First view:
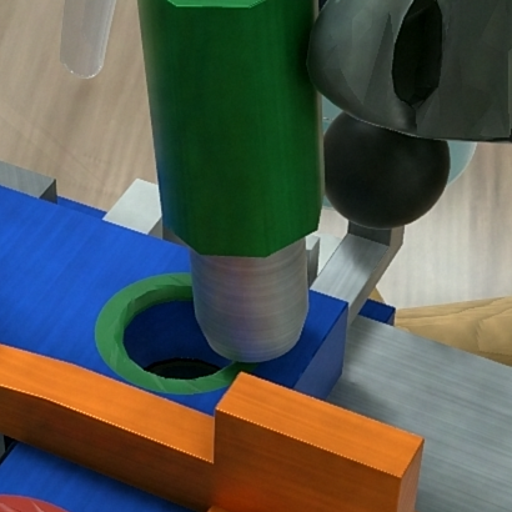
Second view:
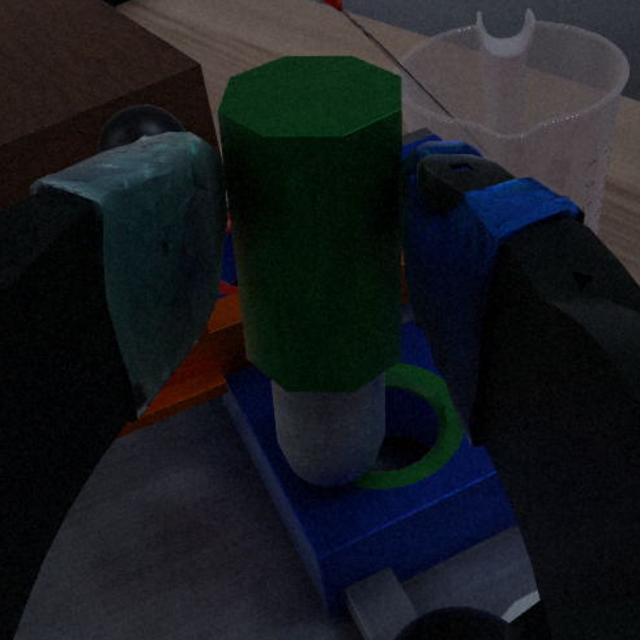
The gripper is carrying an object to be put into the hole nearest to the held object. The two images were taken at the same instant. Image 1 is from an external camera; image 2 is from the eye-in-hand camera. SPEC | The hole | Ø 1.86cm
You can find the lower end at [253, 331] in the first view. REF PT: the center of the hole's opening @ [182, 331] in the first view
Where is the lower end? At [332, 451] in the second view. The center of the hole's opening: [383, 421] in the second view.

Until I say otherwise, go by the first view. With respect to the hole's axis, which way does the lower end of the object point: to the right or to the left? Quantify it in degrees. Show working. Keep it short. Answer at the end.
Lower end at [253, 331]
50 mm back along its center line: [232, 50]
If it were straight, that would be at [265, 56]
The difference has a component of 32.8 px to the left
At about 7.6 px/mm, that's 32.8 / 7.6 = 4.3 mm
Its top leans asin(4.3 / 50) = 5° that way, so its lower end points to the right
Answer: 5 degrees right
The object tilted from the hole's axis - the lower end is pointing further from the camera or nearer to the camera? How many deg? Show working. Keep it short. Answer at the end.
Lower end at [253, 331]
50 mm back along its center line: [232, 50]
If it were straight, that would be at [265, 56]
The difference has a component of 7.3 px further from the camera
At about 4.38 px/mm, that's 7.3 / 4.38 = 1.7 mm
Its top leans asin(1.7 / 50) = 2° that way, so its lower end points nearer to the camera
Answer: 2 degrees nearer
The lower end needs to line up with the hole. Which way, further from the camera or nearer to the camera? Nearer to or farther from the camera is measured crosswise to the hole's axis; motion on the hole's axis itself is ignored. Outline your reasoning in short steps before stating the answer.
The first view: lower end at [253, 331], hole at [182, 331]
The second view: lower end at [332, 451], hole at [383, 421]
Let g be the gap along the axis, d the offset away from the first view's camera, and s the offset to the right in the first view
s ≈ 10.8 mm
In the first view it looks 0.0 mm out along the axis: 0.72 g + 0.69 d - 0.02 s = 0.0
In the second view it looks -3.6 mm out along the axis: 0.66 g - 0.52 d - 0.54 s = -3.6
Solving: g = 2.0 mm, d = -1.8 mm
Answer: Further
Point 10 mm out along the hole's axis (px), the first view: [182, 283]
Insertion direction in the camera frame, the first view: [0.03, 0.71, 0.70]
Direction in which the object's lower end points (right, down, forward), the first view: [0.12, 0.73, 0.67]
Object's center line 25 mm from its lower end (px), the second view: [325, 331]
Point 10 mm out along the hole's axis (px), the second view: [378, 379]
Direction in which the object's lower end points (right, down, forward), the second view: [0.03, 0.84, 0.54]
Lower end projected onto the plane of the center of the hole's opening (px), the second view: [333, 459]
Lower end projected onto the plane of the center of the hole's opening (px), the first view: [253, 341]
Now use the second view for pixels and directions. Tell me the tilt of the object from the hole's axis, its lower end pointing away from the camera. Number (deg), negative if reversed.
-2
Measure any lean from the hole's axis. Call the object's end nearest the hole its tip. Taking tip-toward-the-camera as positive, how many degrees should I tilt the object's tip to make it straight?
-2 degrees
